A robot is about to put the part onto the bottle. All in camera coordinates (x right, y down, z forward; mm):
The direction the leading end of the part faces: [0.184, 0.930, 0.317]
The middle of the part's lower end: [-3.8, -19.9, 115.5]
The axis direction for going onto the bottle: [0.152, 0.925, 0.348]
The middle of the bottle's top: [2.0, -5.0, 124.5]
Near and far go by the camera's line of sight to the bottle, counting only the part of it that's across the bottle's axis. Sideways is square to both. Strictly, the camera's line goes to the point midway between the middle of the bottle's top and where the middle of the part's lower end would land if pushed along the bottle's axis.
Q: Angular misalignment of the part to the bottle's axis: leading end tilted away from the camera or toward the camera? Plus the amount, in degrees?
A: Toward, 1.8°
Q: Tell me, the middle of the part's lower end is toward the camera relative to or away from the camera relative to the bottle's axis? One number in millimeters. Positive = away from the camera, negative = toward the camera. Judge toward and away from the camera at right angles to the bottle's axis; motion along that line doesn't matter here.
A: -3.0
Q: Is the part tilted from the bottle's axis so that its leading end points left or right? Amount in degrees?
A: Right, 1.8°
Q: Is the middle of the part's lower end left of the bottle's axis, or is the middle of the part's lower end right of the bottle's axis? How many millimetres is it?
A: Left, 3.3 mm
